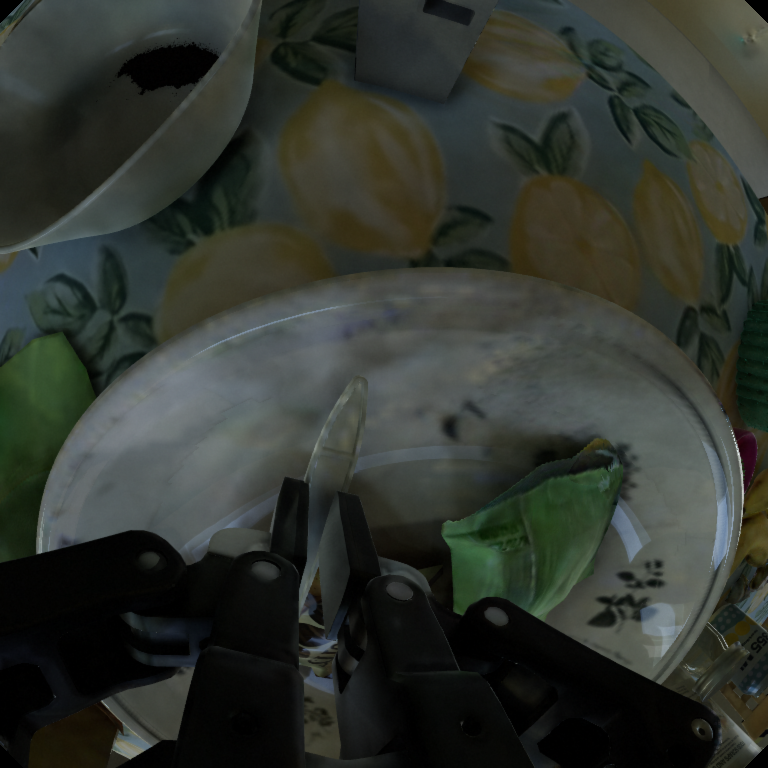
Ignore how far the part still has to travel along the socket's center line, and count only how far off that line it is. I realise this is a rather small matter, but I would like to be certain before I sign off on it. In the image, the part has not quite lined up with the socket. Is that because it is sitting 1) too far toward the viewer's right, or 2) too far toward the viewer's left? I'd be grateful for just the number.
1
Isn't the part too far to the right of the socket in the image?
Yes
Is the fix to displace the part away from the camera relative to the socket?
No
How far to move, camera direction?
4 mm toward the camera.
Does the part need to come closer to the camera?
Yes.
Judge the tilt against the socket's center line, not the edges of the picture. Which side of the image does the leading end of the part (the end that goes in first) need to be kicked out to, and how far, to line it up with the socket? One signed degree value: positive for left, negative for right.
5°
